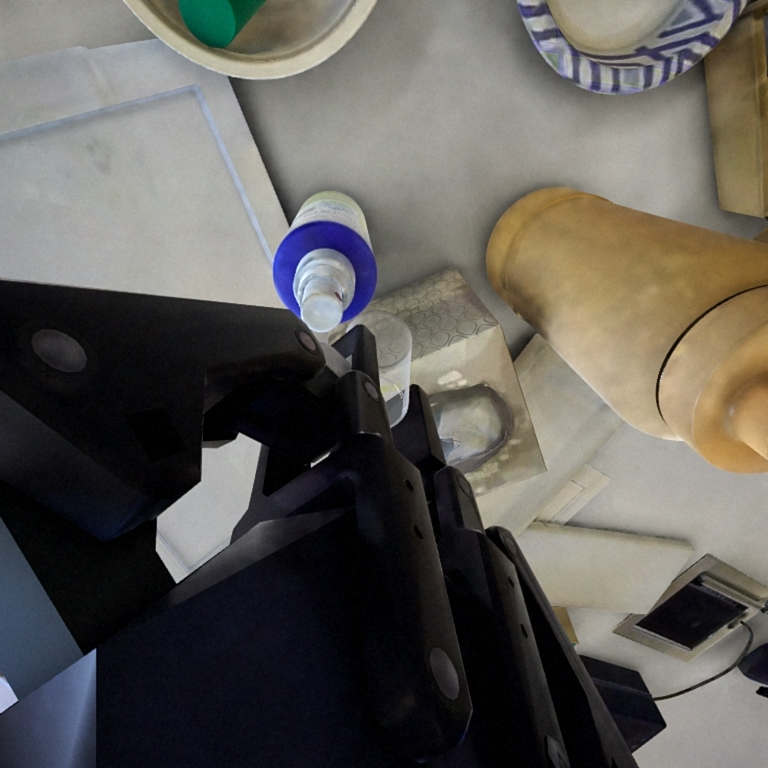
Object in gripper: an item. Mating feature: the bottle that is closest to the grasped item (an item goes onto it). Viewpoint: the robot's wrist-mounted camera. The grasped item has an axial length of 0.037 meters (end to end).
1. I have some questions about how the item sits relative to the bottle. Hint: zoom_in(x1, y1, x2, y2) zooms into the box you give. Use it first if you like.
zoom_in(230, 190, 460, 420)
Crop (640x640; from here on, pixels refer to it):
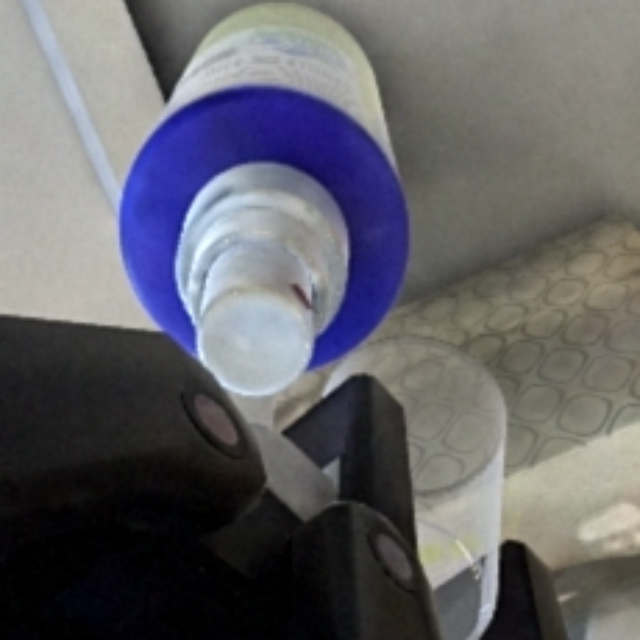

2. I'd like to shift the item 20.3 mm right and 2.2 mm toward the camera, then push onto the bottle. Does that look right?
Not yet. That move goes the wrong way. Tilt the item's back end 7.3° right and 6.8° toward the camera, pivoting on its leading end. Move the item 20.3 mm left and 2.2 mm toward the camera. Then push it straight on.

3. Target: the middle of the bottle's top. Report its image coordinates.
x=254, y=343

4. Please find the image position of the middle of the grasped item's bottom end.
x=413, y=418

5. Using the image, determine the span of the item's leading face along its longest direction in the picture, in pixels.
185 px

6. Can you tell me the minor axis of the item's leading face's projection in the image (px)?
161 px

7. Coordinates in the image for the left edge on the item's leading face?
x=320, y=415

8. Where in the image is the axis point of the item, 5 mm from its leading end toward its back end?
x=410, y=439

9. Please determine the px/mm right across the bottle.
7.3

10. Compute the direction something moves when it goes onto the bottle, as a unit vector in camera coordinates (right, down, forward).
[-0.08, -0.47, 0.88]

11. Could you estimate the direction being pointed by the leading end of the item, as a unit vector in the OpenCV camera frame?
[0.05, -0.57, 0.82]

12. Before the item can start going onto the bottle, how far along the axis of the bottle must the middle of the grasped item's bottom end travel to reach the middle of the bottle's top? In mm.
23.1 mm

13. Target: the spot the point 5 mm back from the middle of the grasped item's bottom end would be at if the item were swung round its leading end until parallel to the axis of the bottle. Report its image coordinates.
x=415, y=434

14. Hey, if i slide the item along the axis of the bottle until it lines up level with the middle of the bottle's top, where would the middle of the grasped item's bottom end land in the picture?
x=401, y=355

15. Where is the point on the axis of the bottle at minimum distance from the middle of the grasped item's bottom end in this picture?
x=247, y=406
